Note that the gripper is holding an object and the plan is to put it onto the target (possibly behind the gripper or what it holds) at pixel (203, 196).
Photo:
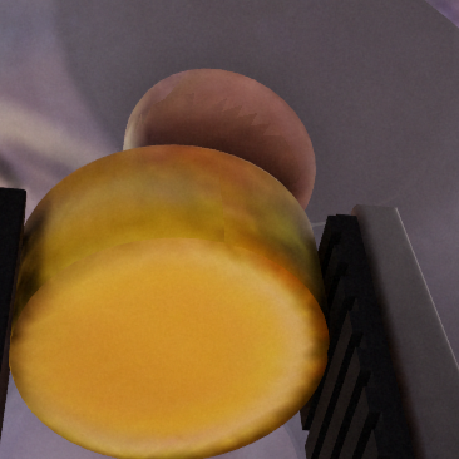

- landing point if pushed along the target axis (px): (197, 192)
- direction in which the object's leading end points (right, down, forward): [-0.02, -0.48, 0.88]
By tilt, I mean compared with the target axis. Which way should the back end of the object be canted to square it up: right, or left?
It should be canted left.
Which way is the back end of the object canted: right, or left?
It's canted right.
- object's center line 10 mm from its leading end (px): (166, 326)
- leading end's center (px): (166, 257)
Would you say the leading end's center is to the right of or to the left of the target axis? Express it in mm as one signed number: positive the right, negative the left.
-0.8
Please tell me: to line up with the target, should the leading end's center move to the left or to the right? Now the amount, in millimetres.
right, 0.8 mm
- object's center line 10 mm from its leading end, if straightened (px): (135, 321)
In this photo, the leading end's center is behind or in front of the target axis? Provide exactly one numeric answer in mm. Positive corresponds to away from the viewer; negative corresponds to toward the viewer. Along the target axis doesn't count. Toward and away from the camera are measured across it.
-0.2
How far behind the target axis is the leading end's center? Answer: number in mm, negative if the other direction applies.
-0.2
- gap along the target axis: 11.9 mm
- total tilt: 18°
